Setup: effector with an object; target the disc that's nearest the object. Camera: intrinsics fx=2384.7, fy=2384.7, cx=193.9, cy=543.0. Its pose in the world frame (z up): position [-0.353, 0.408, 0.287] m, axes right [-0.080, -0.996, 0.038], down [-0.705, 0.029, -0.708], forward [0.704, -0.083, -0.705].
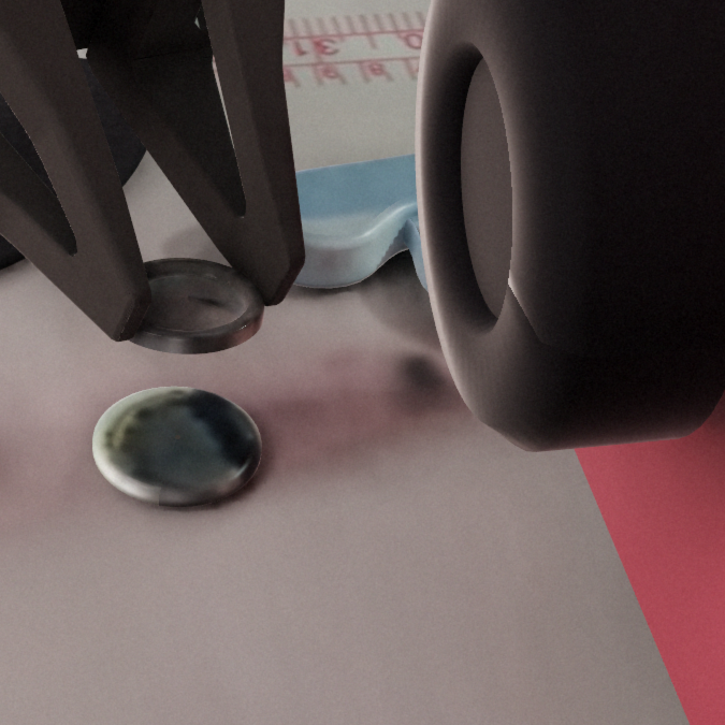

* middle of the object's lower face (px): [184, 311]
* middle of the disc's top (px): [177, 437]
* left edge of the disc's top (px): [93, 433]
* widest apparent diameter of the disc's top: 167 px
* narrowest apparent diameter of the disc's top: 110 px
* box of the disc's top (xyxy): [94, 383, 261, 493]
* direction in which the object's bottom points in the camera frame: [-0.04, 0.80, 0.59]
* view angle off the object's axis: 59 deg
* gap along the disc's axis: 28.8 mm
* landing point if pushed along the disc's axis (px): [178, 438]
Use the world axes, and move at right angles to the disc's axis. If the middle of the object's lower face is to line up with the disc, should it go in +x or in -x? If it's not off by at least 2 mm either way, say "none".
none
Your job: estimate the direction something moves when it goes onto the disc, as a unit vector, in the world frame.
[0.00, 0.00, -1.00]
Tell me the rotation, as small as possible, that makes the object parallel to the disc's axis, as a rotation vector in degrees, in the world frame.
[-1, -8, 0]
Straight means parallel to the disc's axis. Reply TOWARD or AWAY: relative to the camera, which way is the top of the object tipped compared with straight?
AWAY
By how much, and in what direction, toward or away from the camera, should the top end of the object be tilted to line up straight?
8° toward the camera
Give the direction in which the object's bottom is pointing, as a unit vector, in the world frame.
[-0.14, 0.02, -0.99]
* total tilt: 8 deg
